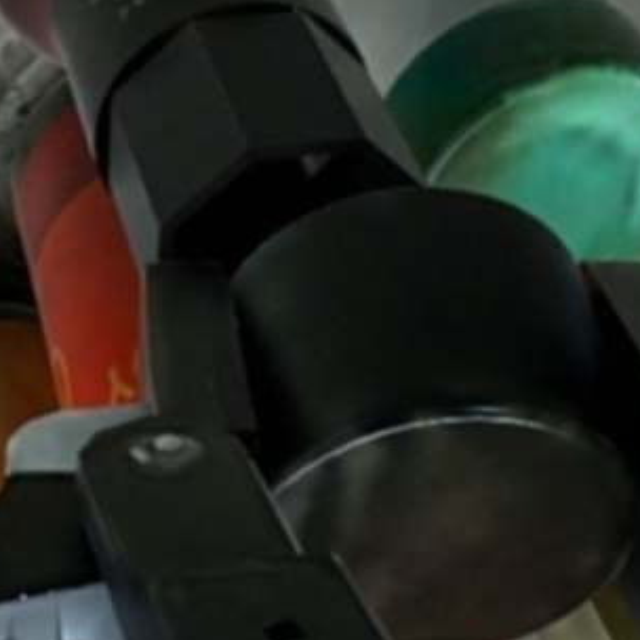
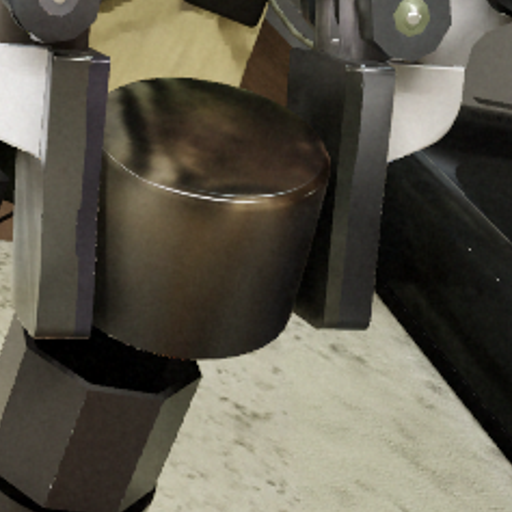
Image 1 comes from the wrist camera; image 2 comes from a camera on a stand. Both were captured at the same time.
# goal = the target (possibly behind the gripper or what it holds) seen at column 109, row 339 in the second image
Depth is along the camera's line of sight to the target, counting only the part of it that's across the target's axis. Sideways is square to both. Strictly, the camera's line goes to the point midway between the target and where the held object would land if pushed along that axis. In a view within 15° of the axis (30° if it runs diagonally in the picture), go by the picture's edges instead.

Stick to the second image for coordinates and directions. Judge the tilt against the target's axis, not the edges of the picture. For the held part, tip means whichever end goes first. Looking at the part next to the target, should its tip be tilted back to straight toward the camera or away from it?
Its tip should be tilted back toward the camera.

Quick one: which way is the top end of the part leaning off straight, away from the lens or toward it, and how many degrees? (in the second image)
Toward the lens, 6°

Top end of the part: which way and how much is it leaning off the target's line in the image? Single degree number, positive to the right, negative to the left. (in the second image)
-8°

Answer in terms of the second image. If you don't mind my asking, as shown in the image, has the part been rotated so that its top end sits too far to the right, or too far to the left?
Its top end sits 8° too far to the left.

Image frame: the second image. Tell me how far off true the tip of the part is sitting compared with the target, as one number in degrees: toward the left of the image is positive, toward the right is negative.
-8°

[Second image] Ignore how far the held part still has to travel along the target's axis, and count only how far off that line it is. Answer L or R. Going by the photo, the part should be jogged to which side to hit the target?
L

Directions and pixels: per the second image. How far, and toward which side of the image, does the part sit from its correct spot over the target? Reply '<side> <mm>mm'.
right 6.3mm

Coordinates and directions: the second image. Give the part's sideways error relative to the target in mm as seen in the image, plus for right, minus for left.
+6.3 mm

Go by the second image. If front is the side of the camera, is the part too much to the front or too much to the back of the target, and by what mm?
Too much to the back, 2.3 mm.

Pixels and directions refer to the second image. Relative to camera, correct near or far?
Near
